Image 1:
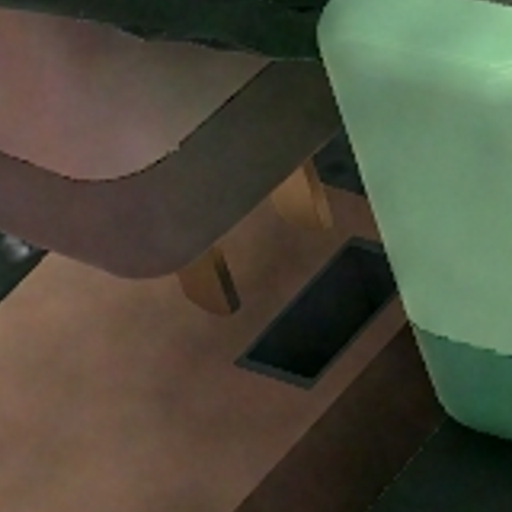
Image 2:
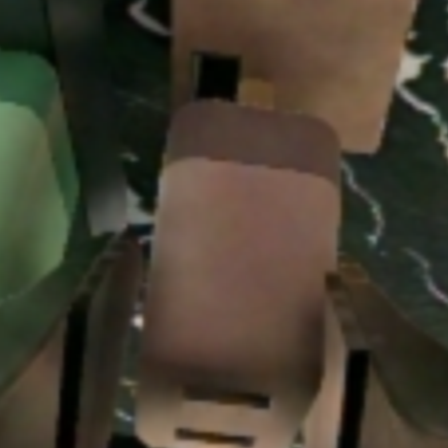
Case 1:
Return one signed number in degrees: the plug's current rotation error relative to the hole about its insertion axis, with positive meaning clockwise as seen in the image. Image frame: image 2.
4
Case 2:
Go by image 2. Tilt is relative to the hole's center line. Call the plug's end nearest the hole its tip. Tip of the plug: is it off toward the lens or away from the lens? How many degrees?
Toward the lens, 2°
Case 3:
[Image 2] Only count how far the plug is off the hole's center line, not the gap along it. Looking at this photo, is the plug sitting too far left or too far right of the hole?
It's sitting too far right.
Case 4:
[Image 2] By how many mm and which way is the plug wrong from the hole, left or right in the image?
7.3 mm right
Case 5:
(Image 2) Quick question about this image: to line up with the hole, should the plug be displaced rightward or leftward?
It should be displaced leftward.
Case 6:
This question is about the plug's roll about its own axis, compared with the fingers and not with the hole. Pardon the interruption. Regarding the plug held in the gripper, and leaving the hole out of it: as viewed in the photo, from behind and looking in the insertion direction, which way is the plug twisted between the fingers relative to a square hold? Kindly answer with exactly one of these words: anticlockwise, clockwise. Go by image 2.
clockwise
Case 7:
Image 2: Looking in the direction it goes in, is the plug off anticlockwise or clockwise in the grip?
clockwise
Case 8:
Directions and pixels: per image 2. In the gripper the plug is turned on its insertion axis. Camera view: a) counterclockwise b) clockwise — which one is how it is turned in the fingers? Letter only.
b
